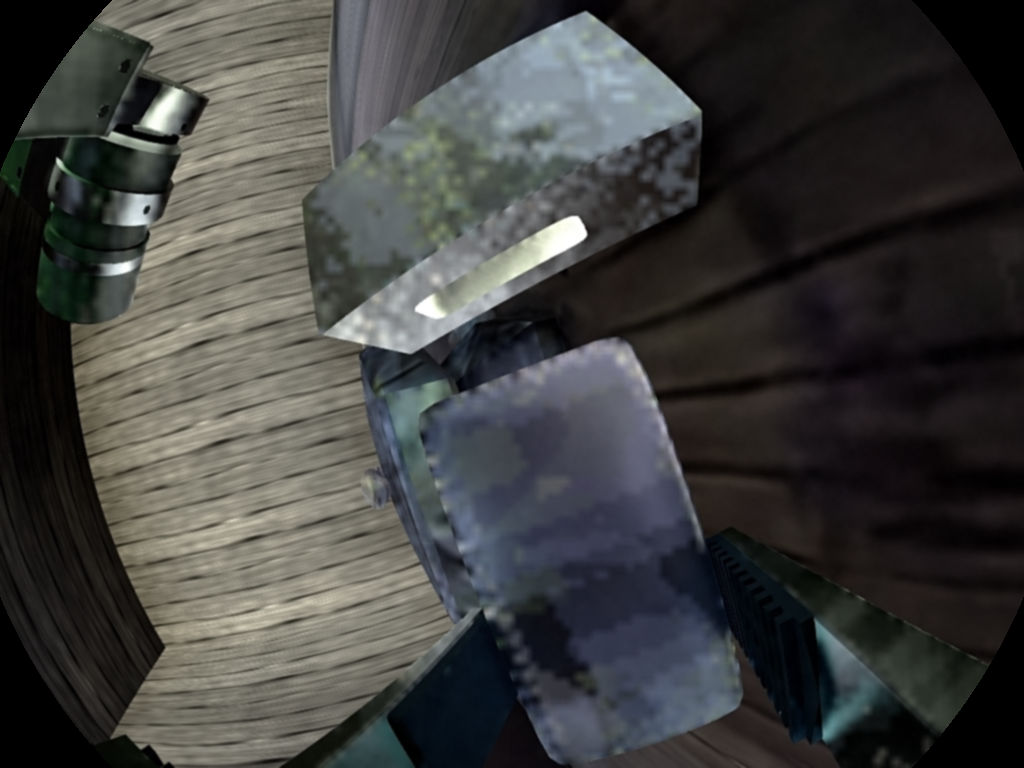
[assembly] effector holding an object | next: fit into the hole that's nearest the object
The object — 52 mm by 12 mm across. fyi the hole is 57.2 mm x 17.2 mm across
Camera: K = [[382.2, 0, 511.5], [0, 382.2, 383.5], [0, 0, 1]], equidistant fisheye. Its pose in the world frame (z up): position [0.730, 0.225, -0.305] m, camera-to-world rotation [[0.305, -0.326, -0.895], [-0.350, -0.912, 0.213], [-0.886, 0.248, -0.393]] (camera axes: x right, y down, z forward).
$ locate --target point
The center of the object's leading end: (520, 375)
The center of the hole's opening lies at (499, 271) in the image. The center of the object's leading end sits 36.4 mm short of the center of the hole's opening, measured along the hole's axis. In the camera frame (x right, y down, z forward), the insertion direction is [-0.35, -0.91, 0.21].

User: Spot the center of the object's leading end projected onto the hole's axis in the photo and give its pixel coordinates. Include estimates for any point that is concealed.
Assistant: (544, 381)
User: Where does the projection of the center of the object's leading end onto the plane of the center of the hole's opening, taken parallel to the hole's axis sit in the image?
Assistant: (470, 248)
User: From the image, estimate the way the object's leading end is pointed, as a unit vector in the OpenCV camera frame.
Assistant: [-0.33, -0.92, 0.22]
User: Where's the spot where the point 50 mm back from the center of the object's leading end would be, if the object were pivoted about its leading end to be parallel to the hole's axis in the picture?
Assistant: (599, 579)
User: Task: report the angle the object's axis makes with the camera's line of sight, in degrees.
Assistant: 77 degrees
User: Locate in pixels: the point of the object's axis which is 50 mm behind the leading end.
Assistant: (595, 581)
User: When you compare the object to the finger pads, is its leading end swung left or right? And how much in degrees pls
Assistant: 0 degrees
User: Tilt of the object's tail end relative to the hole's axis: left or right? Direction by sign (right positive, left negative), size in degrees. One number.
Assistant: -1
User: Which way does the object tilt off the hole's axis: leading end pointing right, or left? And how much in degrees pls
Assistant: Right, 1 degree
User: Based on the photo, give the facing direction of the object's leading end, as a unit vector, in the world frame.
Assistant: [0.00, 1.00, -0.02]
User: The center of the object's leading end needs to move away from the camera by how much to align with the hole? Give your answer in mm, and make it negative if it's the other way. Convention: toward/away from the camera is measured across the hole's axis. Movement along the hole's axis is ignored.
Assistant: 17.6
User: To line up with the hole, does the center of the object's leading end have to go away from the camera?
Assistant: Yes
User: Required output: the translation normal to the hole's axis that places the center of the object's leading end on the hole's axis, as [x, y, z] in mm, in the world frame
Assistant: [-13.4, 0.0, -12.5]
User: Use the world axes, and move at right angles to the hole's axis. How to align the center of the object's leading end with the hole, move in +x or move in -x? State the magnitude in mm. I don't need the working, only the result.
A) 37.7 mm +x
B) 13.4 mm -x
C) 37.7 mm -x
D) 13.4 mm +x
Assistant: B
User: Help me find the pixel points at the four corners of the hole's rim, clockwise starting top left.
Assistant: (409, 309), (576, 211), (589, 237), (439, 320)
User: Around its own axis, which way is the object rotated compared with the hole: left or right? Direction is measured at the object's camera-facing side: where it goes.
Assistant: Right
